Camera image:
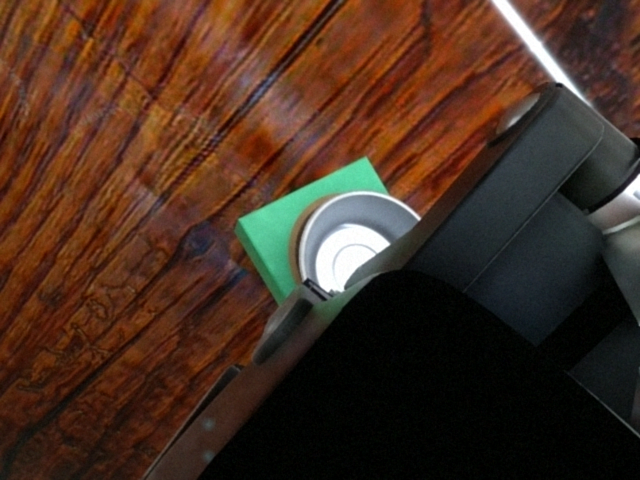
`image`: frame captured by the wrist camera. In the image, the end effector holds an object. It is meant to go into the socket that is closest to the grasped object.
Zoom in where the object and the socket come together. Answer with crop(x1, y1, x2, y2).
crop(200, 130, 500, 430)
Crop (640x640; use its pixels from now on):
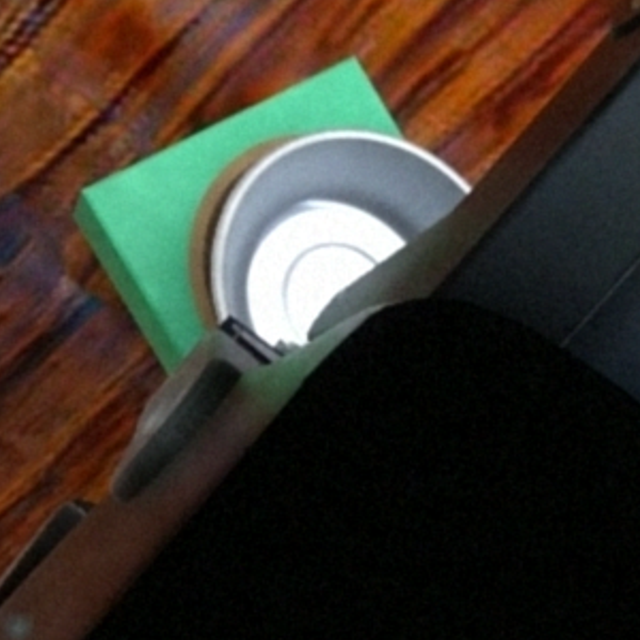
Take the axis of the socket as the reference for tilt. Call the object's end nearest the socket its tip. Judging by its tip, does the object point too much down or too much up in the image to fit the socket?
down
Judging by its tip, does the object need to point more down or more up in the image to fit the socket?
up
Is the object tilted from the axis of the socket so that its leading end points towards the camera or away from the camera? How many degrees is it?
1° away
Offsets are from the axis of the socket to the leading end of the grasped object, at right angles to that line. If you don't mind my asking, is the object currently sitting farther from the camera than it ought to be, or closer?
closer
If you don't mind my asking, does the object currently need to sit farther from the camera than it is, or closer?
farther
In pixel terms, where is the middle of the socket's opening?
[323, 265]
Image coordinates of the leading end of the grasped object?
[339, 301]
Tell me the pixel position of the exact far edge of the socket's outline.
[421, 237]
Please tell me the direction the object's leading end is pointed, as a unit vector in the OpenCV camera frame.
[-0.29, 0.32, 0.90]
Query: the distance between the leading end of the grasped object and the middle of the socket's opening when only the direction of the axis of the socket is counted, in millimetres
9.1
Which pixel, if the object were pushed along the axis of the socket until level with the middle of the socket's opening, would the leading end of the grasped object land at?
[323, 305]
